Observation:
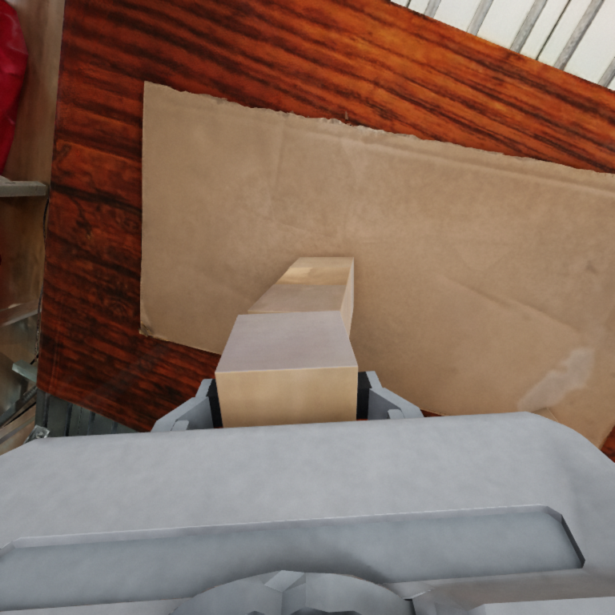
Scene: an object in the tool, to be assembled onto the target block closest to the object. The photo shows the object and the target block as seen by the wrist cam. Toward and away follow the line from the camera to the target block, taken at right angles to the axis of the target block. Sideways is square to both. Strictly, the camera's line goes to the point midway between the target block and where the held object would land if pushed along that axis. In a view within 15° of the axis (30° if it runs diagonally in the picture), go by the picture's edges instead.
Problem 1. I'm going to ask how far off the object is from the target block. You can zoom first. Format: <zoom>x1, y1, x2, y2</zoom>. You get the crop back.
<zoom>200, 270, 380, 450</zoom>
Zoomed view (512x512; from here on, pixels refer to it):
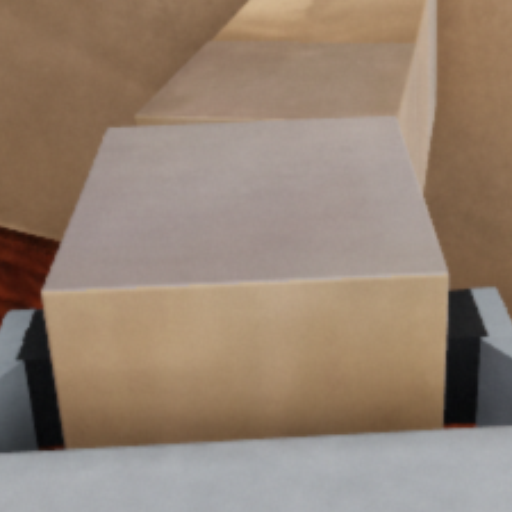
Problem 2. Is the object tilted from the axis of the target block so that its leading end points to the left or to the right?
Left
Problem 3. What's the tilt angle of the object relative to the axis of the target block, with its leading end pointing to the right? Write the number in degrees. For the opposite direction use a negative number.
-12
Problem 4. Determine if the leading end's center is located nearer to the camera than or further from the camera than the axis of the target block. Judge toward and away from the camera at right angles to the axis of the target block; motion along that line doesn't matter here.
Nearer
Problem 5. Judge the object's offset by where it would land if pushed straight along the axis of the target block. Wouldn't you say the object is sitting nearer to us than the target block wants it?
Yes
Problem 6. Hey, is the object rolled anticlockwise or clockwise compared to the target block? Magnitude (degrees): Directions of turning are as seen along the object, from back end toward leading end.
1 degree clockwise
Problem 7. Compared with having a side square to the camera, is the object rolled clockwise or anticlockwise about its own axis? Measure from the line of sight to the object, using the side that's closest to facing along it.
Anticlockwise
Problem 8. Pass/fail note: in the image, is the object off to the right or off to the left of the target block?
Off to the left
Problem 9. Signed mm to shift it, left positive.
-1.7 mm
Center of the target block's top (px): x=269, y=246
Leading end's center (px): x=258, y=251
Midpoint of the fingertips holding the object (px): x=256, y=326
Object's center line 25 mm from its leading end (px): x=256, y=320
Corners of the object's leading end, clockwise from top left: x=106, y=125, x=396, y=114, x=393, y=363, x=134, y=374
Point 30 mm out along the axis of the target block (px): x=236, y=320
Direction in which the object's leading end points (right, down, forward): [-0.03, -0.38, 0.93]
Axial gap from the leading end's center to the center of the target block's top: 9.2 mm
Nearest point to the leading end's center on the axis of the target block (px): x=260, y=266
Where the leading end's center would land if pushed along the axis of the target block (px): x=267, y=231
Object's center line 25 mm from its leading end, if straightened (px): x=228, y=315
